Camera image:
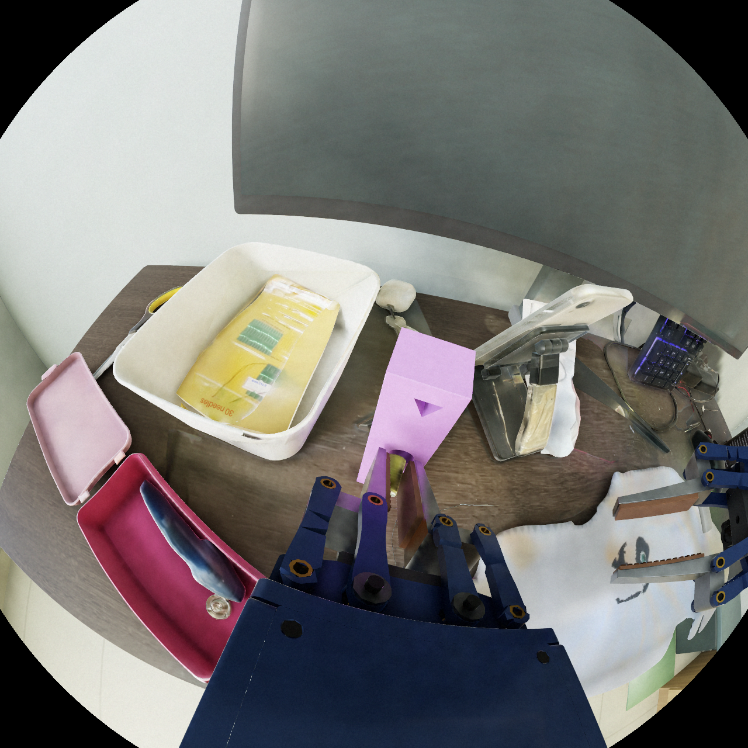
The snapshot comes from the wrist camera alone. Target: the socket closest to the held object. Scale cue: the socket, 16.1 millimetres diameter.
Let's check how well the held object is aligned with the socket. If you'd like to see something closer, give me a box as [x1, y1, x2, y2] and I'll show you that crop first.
[340, 420, 440, 520]
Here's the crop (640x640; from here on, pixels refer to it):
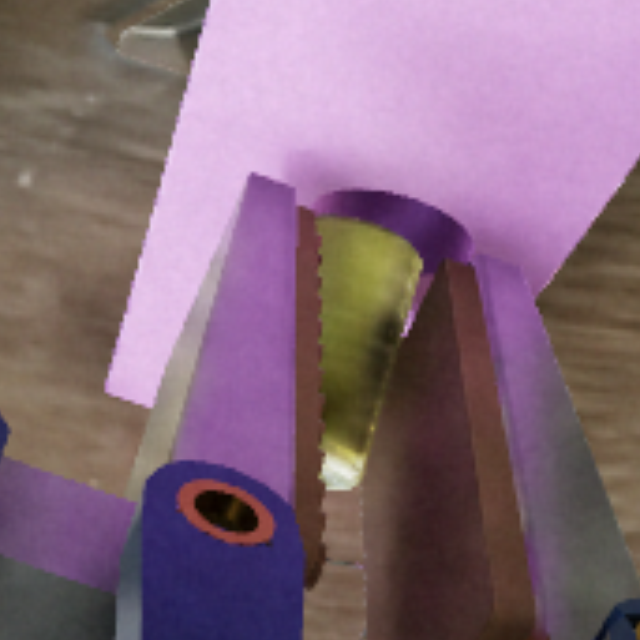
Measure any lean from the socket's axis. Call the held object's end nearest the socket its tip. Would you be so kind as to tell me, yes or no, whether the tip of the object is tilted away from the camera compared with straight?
No
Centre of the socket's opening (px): [390, 233]
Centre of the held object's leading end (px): [357, 239]
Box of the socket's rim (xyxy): [307, 189, 474, 275]
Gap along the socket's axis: 1.7 mm
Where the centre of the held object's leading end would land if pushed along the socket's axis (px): [362, 224]
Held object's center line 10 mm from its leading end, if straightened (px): [330, 334]
